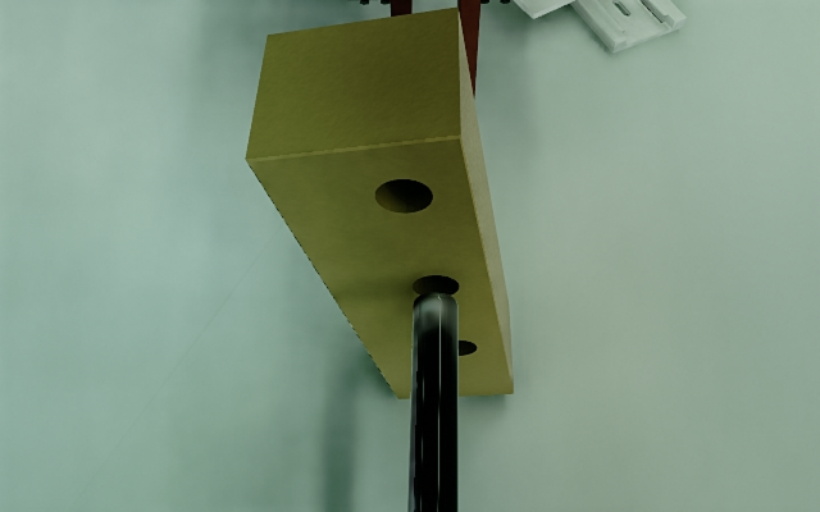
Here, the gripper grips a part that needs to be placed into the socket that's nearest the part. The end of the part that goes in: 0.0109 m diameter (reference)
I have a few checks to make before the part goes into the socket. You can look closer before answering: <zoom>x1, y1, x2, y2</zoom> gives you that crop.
<zoom>310, 240, 520, 450</zoom>
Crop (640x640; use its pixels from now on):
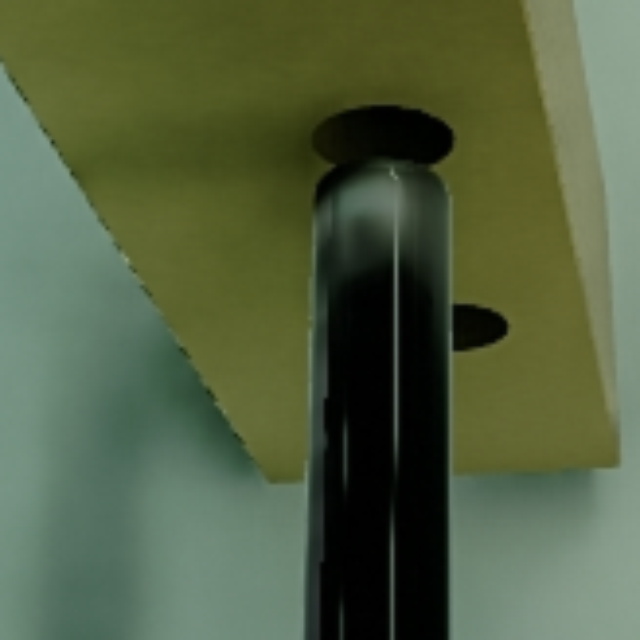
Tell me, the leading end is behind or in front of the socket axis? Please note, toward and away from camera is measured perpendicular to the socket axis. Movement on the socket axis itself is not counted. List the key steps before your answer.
Leading end at [382, 175], socket at [382, 141]
Gap along the axis ≈ 4.1 mm
Pushed straight in, it lands at [382, 130]
Its miss has a component of 10.2 px toward the viewer
Scale that way ≈ 5.77 px/mm
Offset = 10.2 / 5.77 = 1.8 mm
Answer: In front
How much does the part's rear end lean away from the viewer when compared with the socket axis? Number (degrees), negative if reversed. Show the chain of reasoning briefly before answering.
Leading end at [382, 175]
30 mm back along its center line: [377, 549]
If it were straight, that would be at [381, 540]
The difference has a component of 11.3 px away from the viewer
At about 4.15 px/mm, that's 11.3 / 4.15 = 2.7 mm
Its rear end leans asin(2.7 / 30) = 5° that way, so its leading end points toward the viewer
Answer: 5
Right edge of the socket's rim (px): [454, 141]
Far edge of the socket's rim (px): [382, 174]
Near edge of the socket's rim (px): [382, 106]
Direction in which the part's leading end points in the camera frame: [0.03, -0.90, 0.43]
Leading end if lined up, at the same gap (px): [382, 185]
